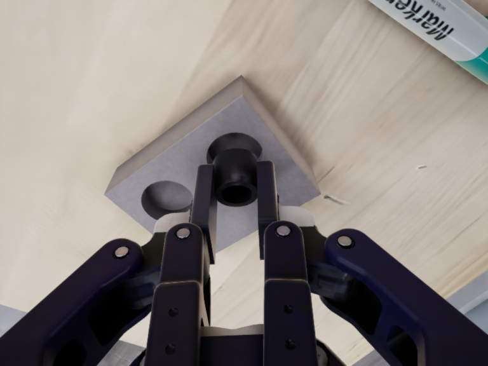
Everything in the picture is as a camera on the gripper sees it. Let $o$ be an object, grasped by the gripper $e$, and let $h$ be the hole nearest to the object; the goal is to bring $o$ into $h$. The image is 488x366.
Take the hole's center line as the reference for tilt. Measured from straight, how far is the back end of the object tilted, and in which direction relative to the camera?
18°, away from the camera

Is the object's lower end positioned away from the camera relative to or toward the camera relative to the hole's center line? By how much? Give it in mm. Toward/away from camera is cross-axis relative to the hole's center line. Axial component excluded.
1 mm away

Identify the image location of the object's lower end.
(236, 163)

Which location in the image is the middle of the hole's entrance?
(235, 158)

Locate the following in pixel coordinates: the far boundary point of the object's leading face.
(236, 177)

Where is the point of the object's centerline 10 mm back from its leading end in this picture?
(236, 181)

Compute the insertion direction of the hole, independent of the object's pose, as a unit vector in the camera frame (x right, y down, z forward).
[-0.02, -0.57, 0.82]

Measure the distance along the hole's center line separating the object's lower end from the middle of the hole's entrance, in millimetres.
4

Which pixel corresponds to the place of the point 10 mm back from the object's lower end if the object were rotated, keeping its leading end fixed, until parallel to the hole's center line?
(236, 176)

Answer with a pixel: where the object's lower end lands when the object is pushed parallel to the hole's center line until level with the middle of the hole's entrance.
(235, 159)

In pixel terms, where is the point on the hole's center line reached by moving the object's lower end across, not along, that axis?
(235, 162)

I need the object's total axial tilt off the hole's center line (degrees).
18
